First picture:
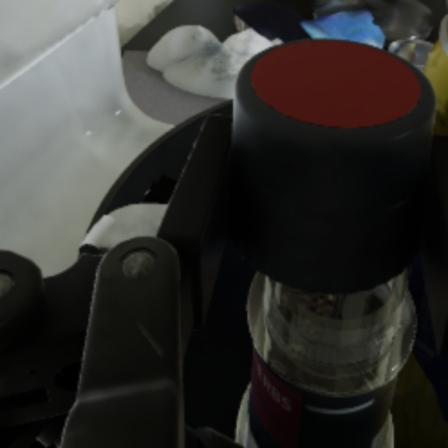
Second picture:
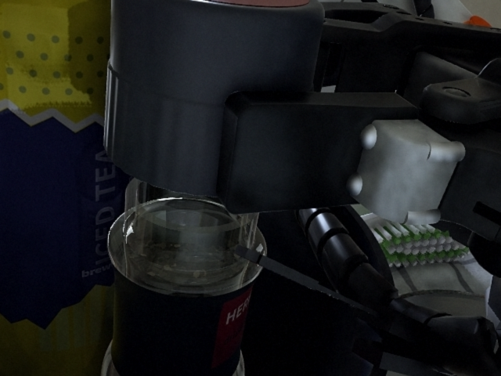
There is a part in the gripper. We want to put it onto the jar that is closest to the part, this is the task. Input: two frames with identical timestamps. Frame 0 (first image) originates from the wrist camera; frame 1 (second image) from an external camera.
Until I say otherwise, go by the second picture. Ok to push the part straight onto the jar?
No. Move the part 1.4 mm left and 4.1 mm farther from the camera. Then guide it straight on.
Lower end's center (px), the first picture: [323, 211]
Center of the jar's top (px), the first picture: [336, 264]
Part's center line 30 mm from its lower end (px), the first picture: [334, 95]
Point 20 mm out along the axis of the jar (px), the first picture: [345, 197]
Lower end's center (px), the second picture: [205, 146]
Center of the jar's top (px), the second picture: [194, 194]
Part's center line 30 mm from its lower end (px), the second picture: [219, 7]
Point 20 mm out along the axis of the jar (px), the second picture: [202, 119]
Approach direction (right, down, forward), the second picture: [-0.15, 0.87, 0.47]
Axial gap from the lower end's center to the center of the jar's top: 15.3 mm
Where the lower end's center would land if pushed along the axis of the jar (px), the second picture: [199, 204]
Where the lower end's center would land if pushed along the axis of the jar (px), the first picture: [318, 261]
